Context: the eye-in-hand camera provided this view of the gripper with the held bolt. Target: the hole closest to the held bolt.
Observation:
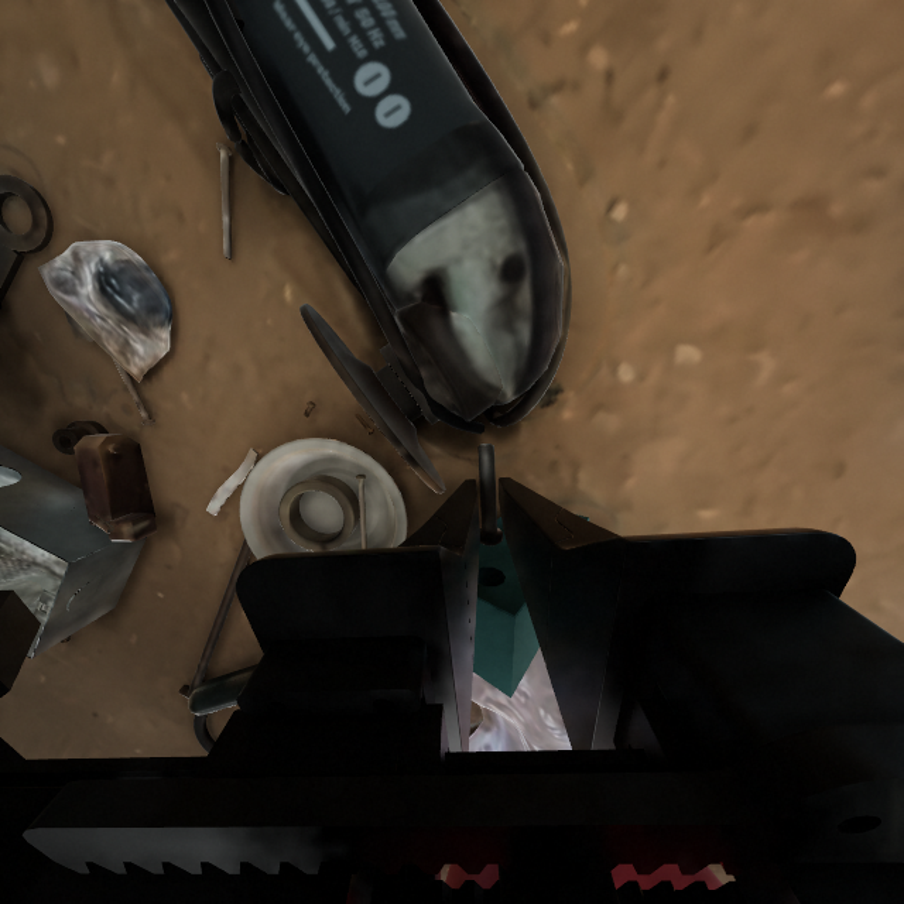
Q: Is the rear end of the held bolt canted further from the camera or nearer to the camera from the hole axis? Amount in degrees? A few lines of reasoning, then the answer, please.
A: Leading end at [490, 542]
30 mm back along its center line: [487, 468]
If it were straight, that would be at [492, 468]
The difference has a component of 0.2 px nearer to the camera
At about 0.67 px/mm, that's 0.2 / 0.67 = 0.3 mm
Its rear end leans asin(0.3 / 30) = 1° that way, so its leading end points further from the camera
So: Nearer, 1°
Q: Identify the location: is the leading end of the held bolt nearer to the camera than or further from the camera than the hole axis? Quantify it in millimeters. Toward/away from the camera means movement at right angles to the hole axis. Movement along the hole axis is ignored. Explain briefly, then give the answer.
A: Leading end at [490, 542], hole at [489, 576]
Gap along the axis ≈ 14.7 mm
Pushed straight in, it lands at [489, 575]
Its miss has a component of 0.6 px further from the camera
Scale that way ≈ 1.52 px/mm
Offset = 0.6 / 1.52 = 0.4 mm
So: Further, 0.4 mm
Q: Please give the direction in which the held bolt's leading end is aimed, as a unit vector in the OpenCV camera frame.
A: [0.06, 0.98, 0.20]
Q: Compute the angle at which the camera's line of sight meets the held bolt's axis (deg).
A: 61°
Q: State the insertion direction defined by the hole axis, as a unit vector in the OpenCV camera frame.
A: [0.00, 0.98, 0.20]
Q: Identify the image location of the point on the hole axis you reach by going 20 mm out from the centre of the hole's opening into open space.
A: [490, 530]
